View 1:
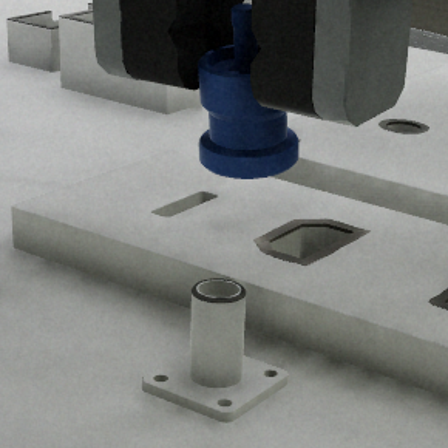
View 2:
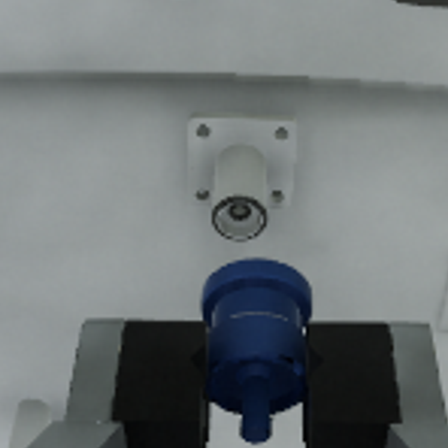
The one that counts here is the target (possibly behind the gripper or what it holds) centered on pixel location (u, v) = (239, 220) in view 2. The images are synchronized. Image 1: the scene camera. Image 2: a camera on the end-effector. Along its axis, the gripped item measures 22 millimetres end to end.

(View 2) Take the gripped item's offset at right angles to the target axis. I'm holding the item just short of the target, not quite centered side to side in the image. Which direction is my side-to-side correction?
Leftward.
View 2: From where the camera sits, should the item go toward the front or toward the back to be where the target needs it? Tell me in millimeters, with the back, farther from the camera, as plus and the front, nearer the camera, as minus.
+3.1 mm
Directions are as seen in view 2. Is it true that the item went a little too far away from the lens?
No
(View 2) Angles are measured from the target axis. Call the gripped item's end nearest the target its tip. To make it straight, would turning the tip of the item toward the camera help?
No
